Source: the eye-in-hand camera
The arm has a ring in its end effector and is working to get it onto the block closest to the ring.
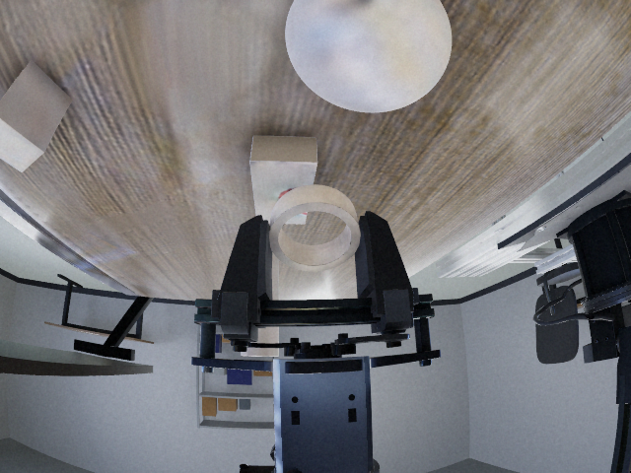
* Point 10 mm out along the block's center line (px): (281, 215)

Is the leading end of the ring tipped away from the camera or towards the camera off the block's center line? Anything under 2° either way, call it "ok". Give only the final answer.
Away

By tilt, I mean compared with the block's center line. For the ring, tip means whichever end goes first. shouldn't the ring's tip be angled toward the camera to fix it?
yes
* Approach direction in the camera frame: [-0.03, -0.92, 0.40]
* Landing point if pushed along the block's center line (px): (312, 197)
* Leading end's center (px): (313, 220)

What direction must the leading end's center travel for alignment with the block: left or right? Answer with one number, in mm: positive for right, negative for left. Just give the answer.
-15.7
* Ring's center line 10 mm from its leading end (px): (314, 233)
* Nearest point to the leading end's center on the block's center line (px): (281, 221)

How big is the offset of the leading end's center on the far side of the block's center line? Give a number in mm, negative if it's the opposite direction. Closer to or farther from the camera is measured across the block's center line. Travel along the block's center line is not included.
-0.9
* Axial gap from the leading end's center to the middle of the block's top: 13.2 mm
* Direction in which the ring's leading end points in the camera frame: [-0.04, -0.66, 0.75]
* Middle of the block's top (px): (282, 198)
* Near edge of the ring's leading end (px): (315, 183)
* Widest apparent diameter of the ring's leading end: 85 px
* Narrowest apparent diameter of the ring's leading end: 67 px
